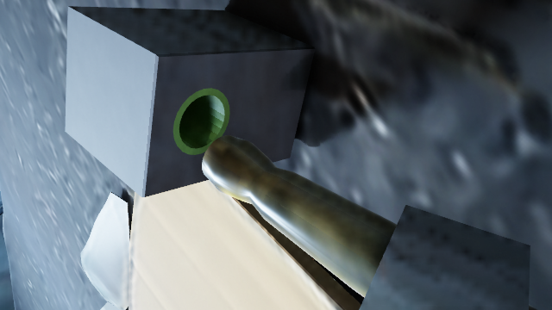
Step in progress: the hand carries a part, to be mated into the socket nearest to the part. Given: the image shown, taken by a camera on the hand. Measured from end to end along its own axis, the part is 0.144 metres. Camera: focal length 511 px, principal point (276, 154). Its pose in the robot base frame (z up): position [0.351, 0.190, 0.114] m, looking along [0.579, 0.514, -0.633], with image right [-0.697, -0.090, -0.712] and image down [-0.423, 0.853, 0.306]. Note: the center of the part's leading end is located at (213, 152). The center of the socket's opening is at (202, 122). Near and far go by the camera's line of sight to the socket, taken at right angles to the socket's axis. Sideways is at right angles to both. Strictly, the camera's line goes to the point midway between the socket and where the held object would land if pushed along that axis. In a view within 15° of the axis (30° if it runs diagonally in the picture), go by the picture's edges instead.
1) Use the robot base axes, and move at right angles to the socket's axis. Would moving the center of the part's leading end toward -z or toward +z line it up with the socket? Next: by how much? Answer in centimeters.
-z, 0.49 cm
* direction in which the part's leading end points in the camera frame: [-0.73, -0.44, 0.52]
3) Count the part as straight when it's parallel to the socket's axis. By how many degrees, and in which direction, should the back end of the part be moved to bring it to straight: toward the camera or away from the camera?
4°, toward the camera
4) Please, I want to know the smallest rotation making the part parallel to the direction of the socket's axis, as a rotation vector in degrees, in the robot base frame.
[0, 3, 3]
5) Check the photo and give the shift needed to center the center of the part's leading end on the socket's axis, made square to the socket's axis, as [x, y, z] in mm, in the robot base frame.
[0.0, -0.8, -4.9]
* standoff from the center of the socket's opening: 0.99 cm
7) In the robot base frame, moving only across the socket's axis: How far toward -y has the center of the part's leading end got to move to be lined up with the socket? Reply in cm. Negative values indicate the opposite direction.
0.08
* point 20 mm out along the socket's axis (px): (267, 163)
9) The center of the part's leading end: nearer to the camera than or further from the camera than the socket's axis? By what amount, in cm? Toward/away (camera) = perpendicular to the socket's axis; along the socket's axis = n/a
nearer, 0.31 cm
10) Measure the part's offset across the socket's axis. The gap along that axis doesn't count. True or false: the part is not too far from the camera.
True
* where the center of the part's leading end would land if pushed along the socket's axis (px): (183, 132)
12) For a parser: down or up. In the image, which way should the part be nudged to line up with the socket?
up
